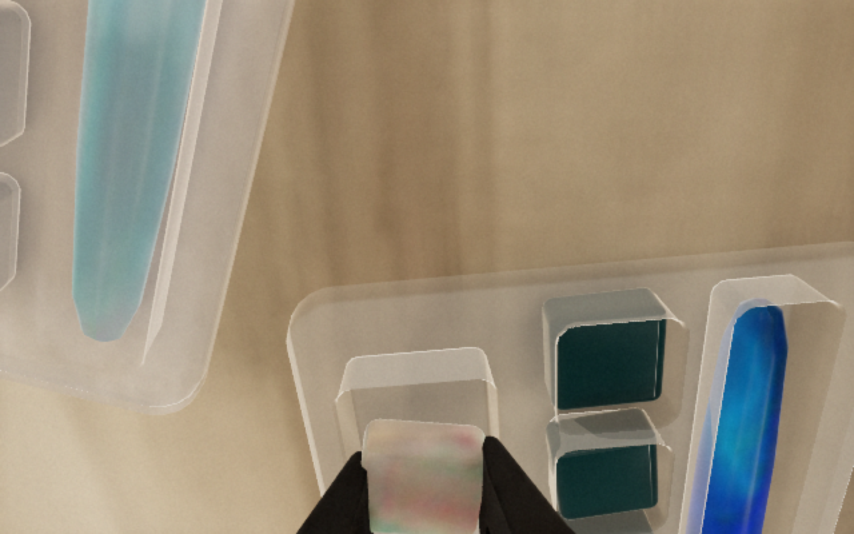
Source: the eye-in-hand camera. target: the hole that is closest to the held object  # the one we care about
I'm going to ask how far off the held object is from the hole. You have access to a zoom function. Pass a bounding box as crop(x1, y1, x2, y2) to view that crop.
crop(270, 244, 560, 534)
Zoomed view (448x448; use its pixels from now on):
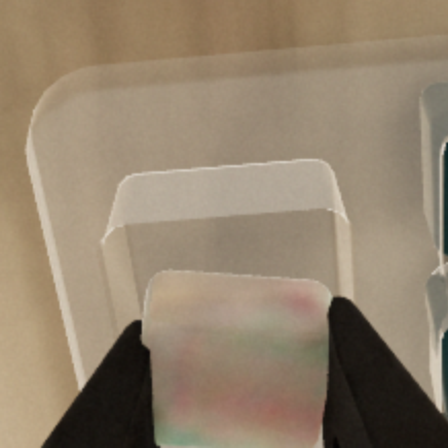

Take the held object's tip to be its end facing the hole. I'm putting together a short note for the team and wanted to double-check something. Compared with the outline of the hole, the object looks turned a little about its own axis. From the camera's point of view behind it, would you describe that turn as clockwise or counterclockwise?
Clockwise

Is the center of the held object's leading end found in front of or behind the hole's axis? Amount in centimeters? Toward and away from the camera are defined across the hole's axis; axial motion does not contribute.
0.0 cm

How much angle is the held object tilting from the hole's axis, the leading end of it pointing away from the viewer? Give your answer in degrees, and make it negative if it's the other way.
2

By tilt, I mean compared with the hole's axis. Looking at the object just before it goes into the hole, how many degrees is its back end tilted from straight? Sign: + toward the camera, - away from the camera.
+2°

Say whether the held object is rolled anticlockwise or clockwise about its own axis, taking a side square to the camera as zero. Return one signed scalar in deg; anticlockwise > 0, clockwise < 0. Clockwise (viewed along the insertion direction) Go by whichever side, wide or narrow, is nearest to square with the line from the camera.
-6

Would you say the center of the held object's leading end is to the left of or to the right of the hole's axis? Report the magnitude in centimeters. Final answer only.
0.0 cm

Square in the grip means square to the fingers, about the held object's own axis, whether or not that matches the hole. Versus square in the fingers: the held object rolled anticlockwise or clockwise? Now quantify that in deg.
clockwise, 6°
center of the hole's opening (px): (234, 309)
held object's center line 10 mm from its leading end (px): (234, 395)
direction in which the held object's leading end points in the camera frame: [-0.01, -0.42, 0.91]
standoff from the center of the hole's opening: 0.3 cm
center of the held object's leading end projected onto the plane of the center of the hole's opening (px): (233, 311)
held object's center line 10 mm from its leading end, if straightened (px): (234, 398)
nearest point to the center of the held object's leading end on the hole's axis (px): (234, 328)
